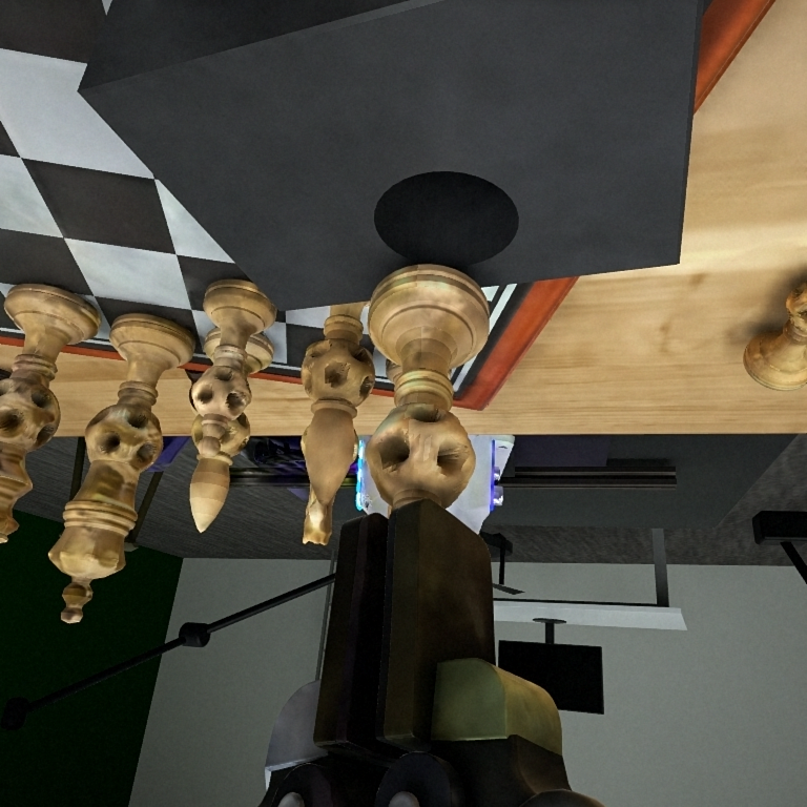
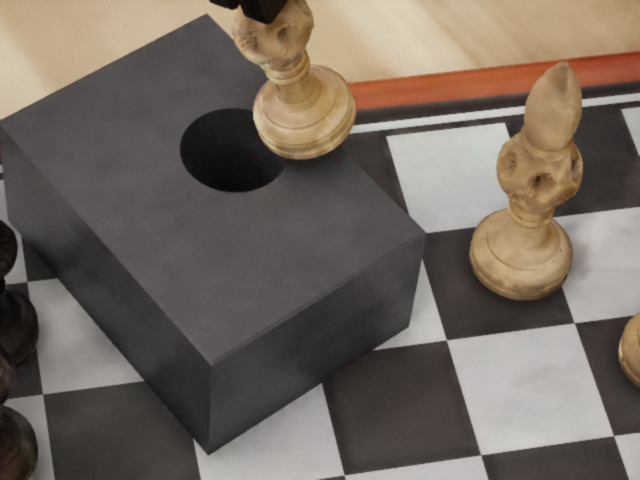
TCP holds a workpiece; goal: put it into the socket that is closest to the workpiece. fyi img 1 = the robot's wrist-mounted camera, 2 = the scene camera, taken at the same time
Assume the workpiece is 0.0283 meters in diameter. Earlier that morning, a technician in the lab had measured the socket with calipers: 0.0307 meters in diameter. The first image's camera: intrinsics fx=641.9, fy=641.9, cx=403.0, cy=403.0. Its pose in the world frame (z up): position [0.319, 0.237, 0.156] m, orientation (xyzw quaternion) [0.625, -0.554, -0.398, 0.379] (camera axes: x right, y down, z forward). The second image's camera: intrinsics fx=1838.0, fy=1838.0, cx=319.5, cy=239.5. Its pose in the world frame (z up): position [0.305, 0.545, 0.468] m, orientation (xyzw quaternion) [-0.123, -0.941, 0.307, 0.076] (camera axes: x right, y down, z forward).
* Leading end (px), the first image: [429, 310]
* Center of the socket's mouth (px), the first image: [445, 223]
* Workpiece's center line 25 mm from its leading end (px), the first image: [422, 388]
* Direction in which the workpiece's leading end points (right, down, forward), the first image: [0.08, -0.76, 0.64]
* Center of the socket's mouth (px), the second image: [234, 149]
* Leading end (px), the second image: [307, 118]
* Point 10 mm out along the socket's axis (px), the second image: [235, 126]
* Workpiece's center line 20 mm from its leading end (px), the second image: [291, 77]
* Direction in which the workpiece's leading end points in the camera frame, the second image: [0.20, 0.50, 0.84]
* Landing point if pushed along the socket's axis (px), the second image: [305, 139]
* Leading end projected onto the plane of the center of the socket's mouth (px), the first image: [431, 278]

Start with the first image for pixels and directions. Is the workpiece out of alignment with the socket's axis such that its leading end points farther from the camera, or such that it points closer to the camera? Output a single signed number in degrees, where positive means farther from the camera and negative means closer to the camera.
16.6

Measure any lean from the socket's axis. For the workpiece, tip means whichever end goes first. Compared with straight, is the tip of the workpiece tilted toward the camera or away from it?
The tip is tilted 16.6° away from the camera.

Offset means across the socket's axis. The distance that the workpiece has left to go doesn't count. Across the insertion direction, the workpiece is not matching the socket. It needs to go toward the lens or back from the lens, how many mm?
Toward the lens, 20.5 mm.

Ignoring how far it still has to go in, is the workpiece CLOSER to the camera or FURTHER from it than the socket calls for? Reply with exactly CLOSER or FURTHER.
FURTHER

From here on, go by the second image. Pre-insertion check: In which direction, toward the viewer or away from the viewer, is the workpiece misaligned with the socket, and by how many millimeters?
Away from the viewer, 5.8 mm

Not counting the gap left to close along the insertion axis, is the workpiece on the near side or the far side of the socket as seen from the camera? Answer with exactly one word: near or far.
far
